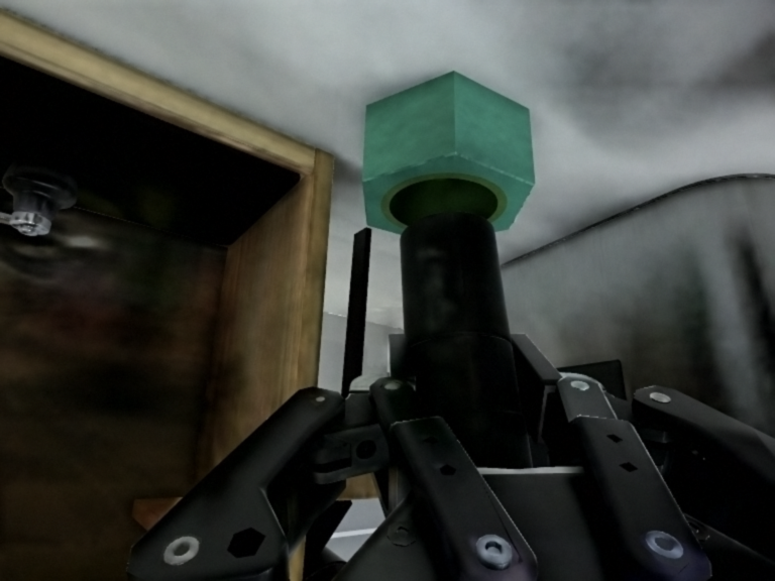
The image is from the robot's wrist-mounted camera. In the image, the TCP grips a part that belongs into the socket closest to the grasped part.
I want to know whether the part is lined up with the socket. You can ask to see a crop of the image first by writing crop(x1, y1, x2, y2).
crop(260, 110, 690, 540)
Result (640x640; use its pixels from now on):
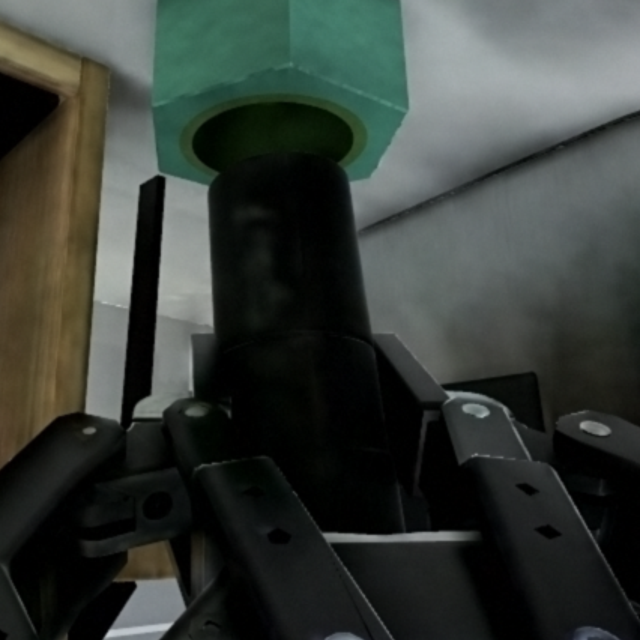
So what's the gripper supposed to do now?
Swing the part's tail end 4° left and 6° away from the camera, pivoting on its leading end. Move the part 1.4 mm left and 10.3 mm toward the camera. Then slide it straight in.
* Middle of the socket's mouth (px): x=271, y=145
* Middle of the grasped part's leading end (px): x=277, y=190
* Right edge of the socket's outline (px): x=353, y=143
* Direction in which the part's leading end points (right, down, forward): [-0.03, -0.91, 0.41]
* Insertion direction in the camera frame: [0.03, -0.95, 0.31]
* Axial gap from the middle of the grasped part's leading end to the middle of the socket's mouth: 7.7 mm
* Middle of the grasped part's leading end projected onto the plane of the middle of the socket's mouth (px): x=277, y=164
